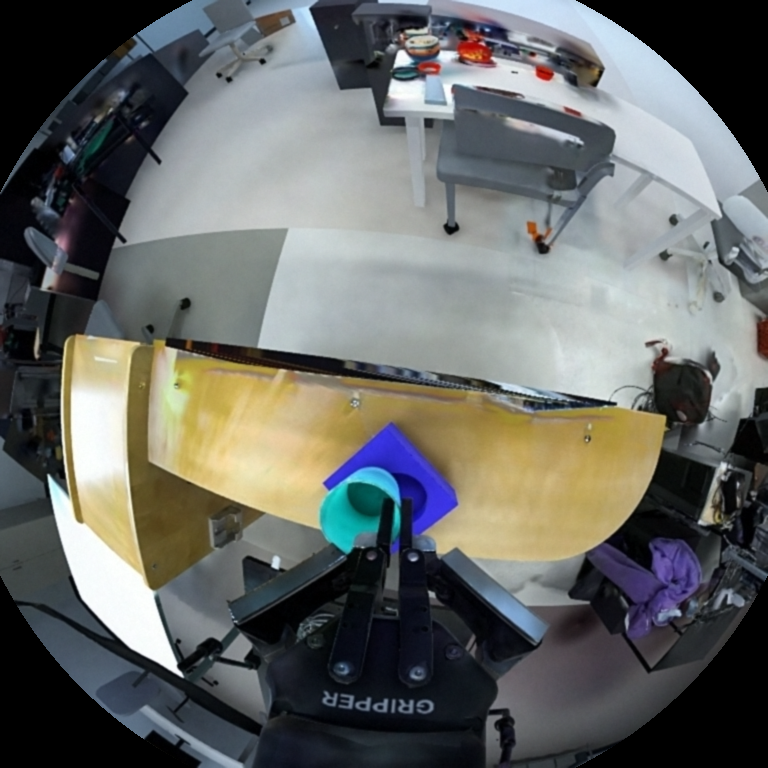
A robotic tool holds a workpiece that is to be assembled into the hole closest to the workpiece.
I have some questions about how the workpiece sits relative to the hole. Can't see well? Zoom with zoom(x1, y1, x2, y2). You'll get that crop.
zoom(280, 430, 440, 590)
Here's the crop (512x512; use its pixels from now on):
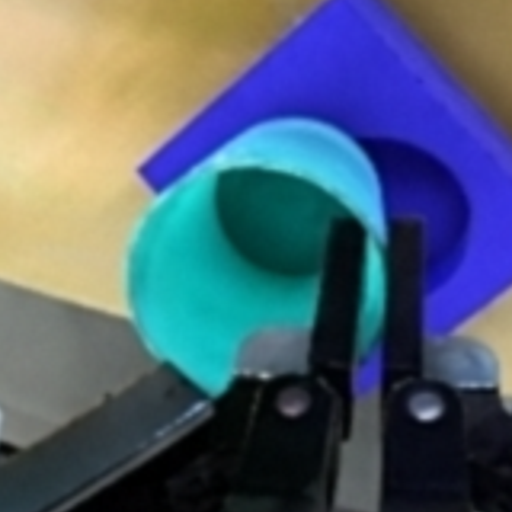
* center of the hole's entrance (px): (377, 225)
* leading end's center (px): (295, 199)
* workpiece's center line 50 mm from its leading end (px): (260, 259)
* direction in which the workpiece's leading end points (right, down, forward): [0.10, 0.12, 0.99]
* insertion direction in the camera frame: [0.15, 0.01, 0.99]
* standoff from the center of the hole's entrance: 0.004 m
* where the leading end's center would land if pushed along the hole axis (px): (298, 194)
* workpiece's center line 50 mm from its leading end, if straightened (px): (248, 284)

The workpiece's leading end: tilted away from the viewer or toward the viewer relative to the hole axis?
away

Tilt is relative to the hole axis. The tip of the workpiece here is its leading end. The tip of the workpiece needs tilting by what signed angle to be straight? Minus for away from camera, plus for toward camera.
+7°

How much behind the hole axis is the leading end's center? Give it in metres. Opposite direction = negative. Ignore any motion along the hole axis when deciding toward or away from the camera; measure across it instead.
0.000

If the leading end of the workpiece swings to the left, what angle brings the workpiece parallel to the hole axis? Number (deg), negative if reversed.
0

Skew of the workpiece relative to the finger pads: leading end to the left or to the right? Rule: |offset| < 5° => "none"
none
